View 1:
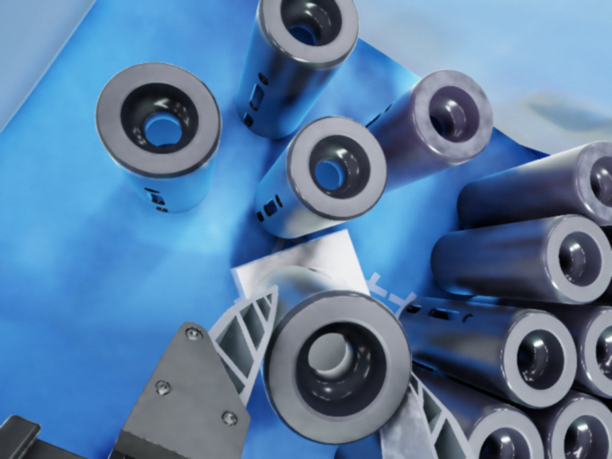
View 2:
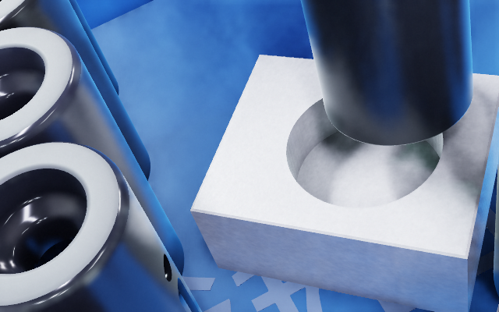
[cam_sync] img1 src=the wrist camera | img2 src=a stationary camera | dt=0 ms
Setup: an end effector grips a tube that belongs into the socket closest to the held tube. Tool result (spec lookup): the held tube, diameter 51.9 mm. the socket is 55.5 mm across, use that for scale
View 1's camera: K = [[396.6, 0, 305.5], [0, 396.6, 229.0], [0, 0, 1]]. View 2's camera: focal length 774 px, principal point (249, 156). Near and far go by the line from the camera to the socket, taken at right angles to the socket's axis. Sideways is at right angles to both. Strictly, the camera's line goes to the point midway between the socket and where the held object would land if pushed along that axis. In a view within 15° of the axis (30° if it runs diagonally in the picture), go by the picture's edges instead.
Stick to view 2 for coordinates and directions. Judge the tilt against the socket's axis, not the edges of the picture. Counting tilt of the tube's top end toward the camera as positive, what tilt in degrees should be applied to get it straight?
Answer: 7°
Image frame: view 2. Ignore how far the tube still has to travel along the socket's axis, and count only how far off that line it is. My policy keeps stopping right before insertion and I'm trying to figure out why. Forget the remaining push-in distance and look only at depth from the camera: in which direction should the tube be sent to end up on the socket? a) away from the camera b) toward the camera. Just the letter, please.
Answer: b
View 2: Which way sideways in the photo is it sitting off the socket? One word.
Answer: right
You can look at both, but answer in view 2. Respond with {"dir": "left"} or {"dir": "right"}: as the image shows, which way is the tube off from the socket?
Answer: {"dir": "right"}
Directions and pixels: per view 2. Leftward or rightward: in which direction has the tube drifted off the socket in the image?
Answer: Rightward
